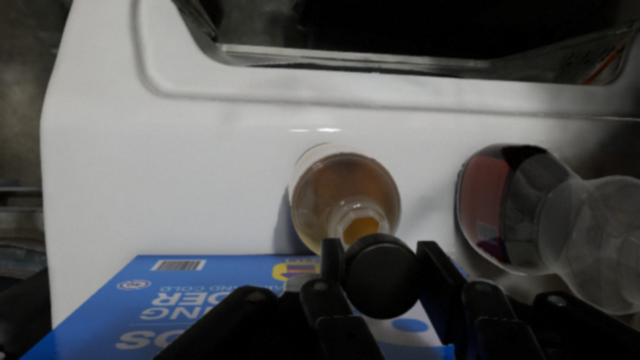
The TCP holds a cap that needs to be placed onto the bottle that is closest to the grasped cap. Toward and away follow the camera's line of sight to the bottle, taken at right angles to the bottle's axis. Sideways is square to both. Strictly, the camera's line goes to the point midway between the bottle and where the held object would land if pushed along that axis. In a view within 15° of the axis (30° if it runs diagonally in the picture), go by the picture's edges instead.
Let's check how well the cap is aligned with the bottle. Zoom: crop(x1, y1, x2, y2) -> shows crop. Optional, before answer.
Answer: crop(310, 190, 460, 340)
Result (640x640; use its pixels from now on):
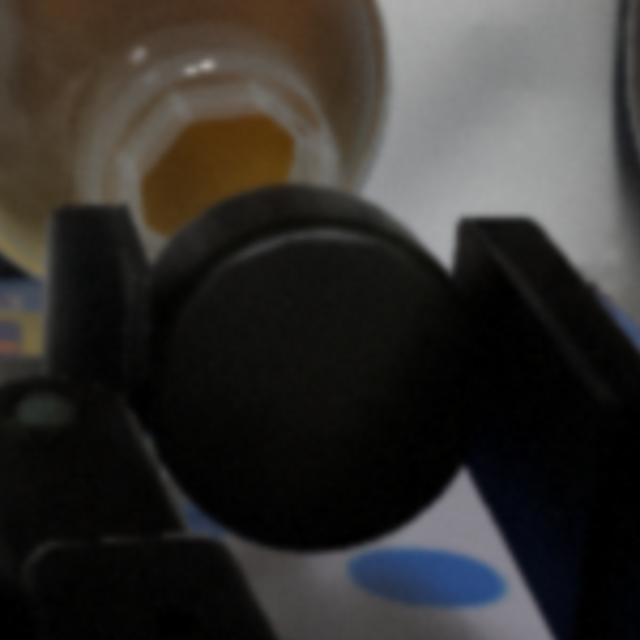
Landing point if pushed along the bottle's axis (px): (231, 239)

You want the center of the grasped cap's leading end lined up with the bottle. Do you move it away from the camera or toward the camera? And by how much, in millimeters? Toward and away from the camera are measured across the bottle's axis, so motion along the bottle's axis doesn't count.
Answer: Toward, 3 mm

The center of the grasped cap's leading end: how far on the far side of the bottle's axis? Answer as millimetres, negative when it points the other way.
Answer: 3

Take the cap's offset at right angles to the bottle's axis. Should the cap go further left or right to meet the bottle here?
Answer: right

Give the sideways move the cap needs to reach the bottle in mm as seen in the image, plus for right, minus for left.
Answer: +2 mm
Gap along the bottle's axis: 32 mm
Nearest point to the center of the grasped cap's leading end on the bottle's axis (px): (296, 309)
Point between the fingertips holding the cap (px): (287, 302)
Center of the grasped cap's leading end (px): (291, 345)

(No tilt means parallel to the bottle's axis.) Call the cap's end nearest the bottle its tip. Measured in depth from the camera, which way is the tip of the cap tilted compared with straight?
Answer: Away from the camera

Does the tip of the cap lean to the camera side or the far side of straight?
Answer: It leans to the far side, by 4.5°.
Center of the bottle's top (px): (236, 209)
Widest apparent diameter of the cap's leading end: 330 px
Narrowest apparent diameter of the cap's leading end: 319 px
